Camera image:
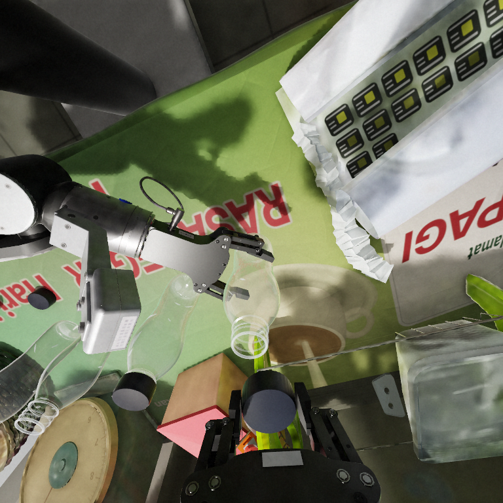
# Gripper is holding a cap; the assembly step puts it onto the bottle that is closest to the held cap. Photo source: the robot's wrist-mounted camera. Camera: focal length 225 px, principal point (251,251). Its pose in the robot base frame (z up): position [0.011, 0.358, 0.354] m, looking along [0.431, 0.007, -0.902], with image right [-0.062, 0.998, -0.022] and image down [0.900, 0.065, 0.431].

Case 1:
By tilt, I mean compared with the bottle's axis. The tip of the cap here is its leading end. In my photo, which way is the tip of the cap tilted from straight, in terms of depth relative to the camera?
Away from the camera

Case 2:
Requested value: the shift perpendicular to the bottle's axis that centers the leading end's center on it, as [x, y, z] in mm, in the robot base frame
[-13.9, -16.0, 0.0]

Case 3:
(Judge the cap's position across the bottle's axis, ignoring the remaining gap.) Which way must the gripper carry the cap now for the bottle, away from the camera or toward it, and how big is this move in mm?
Toward the camera, 15.1 mm.

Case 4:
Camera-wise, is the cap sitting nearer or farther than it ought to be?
farther

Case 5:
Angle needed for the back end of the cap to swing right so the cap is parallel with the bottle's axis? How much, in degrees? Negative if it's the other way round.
-2.4

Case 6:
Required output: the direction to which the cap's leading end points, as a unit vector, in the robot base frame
[0.24, -0.02, -0.97]

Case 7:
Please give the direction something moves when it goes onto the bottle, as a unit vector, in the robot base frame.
[0.00, 0.00, -1.00]

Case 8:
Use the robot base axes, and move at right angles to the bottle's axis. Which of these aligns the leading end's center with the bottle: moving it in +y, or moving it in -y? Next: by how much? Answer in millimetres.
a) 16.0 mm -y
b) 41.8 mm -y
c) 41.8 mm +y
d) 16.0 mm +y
a

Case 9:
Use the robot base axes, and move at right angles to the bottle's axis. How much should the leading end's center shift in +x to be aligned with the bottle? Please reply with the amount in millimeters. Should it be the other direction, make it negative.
-13.9
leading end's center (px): (267,391)
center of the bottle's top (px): (249,346)
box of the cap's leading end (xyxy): [242, 369, 292, 412]
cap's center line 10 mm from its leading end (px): (268,402)
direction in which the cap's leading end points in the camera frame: [-0.02, -0.20, 0.98]
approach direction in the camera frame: [0.02, -0.43, 0.90]
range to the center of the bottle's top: 21.9 cm
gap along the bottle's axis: 30.9 mm
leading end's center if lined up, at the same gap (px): (248,379)
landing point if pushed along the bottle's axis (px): (265,358)
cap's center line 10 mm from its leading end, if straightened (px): (267,404)
